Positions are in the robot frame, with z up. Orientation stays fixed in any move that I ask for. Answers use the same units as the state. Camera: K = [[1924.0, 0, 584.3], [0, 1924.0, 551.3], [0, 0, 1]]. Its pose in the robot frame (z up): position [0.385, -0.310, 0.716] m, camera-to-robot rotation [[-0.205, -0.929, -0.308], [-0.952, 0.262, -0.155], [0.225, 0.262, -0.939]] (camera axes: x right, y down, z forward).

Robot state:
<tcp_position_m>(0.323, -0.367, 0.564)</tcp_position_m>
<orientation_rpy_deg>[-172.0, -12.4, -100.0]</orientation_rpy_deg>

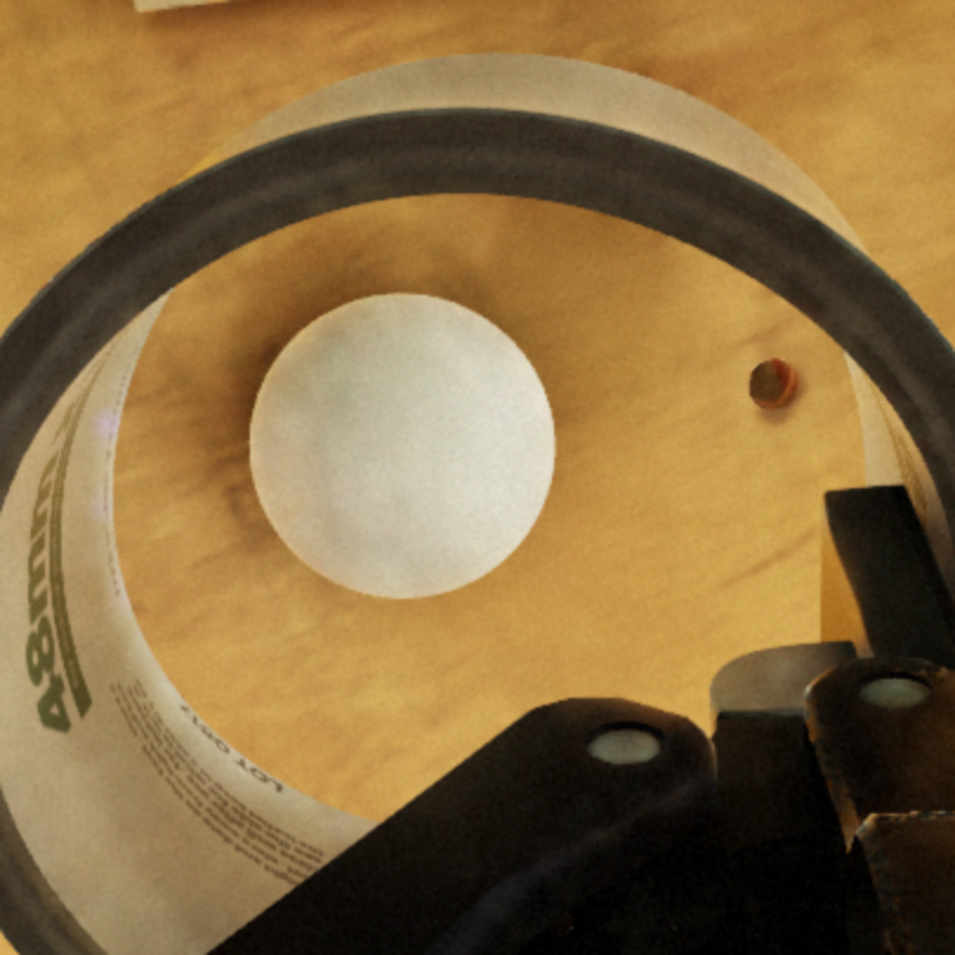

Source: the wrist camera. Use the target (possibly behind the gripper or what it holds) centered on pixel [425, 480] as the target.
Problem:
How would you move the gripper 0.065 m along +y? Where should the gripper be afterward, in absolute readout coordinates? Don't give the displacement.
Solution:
(0.323, -0.302, 0.564)
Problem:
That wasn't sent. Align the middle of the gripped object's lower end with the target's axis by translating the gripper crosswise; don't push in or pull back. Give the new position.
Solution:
(0.317, -0.365, 0.564)
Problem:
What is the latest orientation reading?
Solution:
[-172.0, -12.4, -100.0]
